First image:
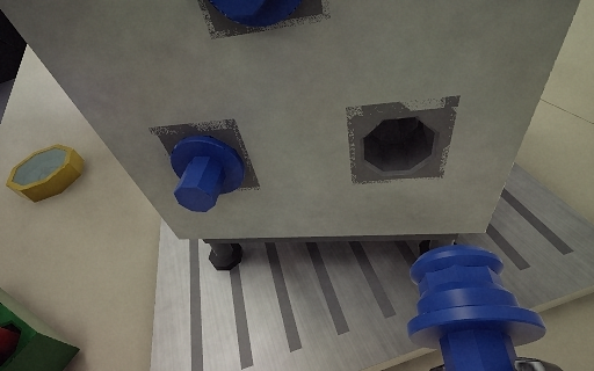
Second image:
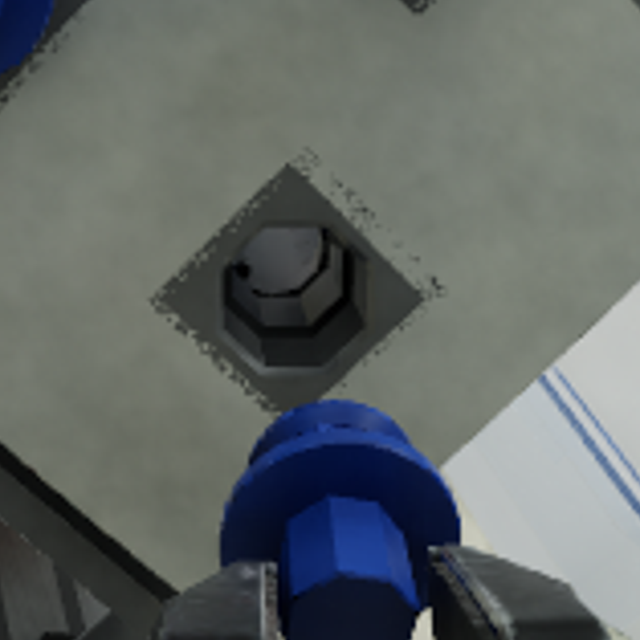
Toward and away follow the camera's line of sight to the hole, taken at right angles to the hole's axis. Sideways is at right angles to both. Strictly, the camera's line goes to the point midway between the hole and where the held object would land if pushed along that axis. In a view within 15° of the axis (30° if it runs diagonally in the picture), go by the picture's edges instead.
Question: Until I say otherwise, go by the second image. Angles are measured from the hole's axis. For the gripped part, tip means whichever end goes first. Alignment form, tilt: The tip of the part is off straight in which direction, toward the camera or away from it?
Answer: The tip is off straight by 4° toward the camera.

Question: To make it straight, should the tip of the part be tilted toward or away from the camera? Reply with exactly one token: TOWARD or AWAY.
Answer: AWAY

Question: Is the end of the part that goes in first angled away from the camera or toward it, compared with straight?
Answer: toward

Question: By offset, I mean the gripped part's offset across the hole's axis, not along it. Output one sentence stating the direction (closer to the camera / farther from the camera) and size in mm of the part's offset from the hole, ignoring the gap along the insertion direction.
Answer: The part is 9.4 mm farther from the camera.

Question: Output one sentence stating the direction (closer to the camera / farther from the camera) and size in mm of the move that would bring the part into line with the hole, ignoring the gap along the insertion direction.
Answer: Move it 9.4 mm closer to the camera.

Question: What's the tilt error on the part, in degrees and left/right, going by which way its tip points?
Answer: 4° right
